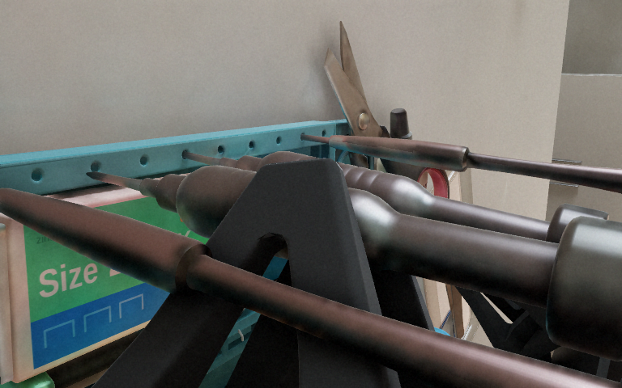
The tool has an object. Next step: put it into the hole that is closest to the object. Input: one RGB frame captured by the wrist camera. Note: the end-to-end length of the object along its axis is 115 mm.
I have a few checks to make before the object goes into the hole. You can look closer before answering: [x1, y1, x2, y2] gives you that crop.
[40, 100, 190, 250]
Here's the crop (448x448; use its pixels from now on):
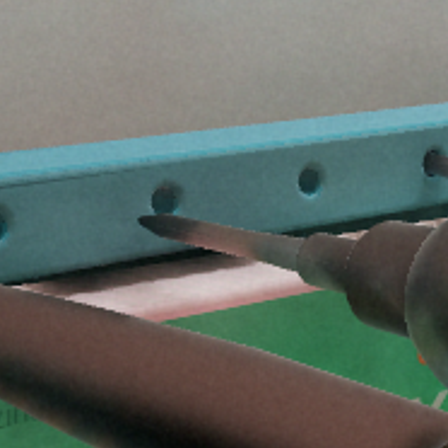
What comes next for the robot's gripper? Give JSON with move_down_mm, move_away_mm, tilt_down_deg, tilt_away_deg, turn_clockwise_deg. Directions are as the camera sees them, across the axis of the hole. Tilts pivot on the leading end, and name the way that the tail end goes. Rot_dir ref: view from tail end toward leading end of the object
{"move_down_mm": -1.8, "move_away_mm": 3.0, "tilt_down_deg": -1, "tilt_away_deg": 0, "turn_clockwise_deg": 0}
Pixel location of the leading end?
(141, 220)
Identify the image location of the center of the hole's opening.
(166, 202)
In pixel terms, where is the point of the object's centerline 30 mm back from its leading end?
(405, 278)
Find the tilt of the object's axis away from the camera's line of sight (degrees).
36°
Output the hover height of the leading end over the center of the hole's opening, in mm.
1.3 mm
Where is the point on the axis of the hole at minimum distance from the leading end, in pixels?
(176, 204)
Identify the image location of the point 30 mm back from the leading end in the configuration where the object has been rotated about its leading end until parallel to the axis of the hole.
(408, 269)
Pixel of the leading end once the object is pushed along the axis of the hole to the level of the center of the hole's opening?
(131, 218)
